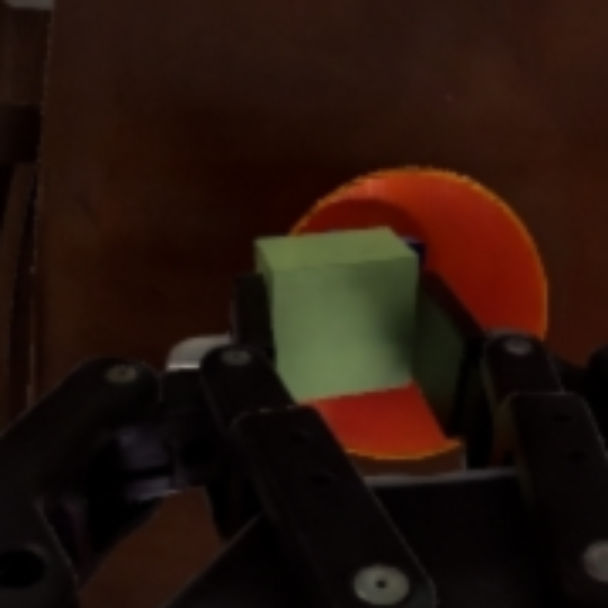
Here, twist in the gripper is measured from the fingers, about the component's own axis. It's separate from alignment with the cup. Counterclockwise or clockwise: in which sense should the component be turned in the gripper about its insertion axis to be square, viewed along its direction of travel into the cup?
Clockwise
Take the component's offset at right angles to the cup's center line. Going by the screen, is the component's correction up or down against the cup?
The correction is down on the screen.
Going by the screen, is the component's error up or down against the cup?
The error is up on the screen.
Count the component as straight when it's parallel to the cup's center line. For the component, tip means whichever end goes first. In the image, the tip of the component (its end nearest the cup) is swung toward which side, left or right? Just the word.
left
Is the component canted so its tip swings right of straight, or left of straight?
Left
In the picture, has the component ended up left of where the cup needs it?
Yes
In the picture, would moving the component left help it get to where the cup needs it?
No
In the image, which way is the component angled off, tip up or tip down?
Tip up
